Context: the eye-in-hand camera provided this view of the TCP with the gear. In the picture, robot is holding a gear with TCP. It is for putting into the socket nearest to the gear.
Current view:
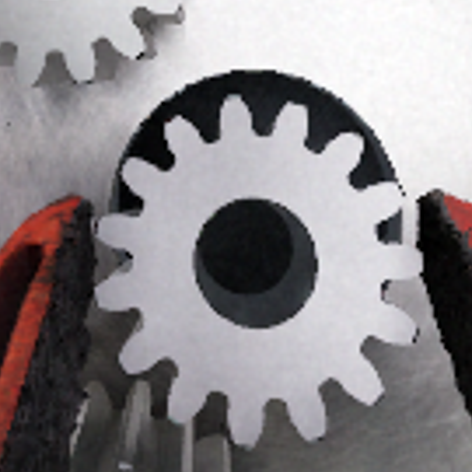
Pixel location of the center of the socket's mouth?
(254, 215)

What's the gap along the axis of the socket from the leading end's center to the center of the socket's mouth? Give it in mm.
Hard to tell from nearly end-on: roughly 0 to 12 mm. A side view would settle it.

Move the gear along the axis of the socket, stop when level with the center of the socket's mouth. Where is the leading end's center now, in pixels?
(242, 232)

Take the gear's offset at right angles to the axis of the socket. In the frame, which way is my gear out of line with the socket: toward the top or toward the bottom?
bottom

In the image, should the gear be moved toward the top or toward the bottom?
Top

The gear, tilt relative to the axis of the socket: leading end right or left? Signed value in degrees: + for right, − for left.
1

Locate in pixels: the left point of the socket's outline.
(110, 213)

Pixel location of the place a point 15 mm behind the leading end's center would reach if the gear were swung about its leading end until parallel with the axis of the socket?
(252, 274)

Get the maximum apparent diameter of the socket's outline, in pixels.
295

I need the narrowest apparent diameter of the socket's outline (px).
283

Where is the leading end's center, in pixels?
(245, 245)

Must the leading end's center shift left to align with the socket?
No

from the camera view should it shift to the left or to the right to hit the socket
to the right

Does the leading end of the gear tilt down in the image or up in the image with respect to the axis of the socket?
Down

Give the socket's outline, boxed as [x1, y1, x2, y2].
[112, 71, 399, 364]
